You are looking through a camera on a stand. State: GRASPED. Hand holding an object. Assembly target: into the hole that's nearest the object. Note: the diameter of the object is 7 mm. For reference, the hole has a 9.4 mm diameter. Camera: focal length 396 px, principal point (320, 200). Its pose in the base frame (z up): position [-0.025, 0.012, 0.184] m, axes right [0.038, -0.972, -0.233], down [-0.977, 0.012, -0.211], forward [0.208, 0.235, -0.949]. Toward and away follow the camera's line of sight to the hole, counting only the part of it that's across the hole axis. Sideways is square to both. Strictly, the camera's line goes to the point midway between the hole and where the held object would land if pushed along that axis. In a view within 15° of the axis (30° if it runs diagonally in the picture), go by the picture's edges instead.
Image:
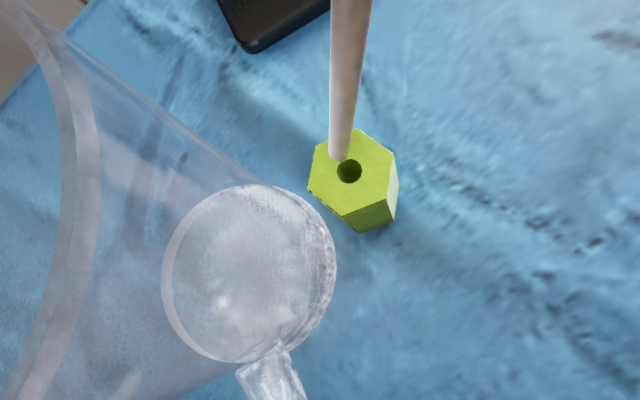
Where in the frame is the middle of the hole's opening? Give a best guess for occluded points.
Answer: (349, 171)
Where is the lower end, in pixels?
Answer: (338, 152)
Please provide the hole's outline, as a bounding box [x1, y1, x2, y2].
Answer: [336, 159, 361, 183]
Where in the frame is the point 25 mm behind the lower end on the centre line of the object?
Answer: (341, 122)
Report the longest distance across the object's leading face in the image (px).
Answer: 20
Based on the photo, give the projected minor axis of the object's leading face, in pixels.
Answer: 19
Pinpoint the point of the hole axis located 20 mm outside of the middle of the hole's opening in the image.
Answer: (338, 153)
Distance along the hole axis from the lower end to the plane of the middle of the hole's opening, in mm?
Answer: 10 mm
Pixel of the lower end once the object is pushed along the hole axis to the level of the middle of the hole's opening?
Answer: (344, 161)
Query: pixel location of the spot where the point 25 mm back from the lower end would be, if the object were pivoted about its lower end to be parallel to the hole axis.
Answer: (322, 123)
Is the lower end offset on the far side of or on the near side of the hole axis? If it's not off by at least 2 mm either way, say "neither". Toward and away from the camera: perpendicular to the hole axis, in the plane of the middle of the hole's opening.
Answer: Far side
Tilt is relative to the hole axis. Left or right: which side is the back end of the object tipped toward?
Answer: Right
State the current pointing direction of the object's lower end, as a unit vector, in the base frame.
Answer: [0.00, 0.22, -0.98]
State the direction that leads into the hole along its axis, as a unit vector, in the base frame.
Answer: [0.00, 0.00, -1.00]
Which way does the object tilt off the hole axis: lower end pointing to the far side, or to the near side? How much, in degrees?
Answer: 6° to the far side
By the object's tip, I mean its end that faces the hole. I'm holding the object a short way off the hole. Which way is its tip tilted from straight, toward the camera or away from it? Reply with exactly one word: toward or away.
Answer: away
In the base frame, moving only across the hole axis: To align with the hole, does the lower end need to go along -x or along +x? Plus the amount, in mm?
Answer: 4 mm -x
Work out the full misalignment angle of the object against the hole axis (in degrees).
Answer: 12
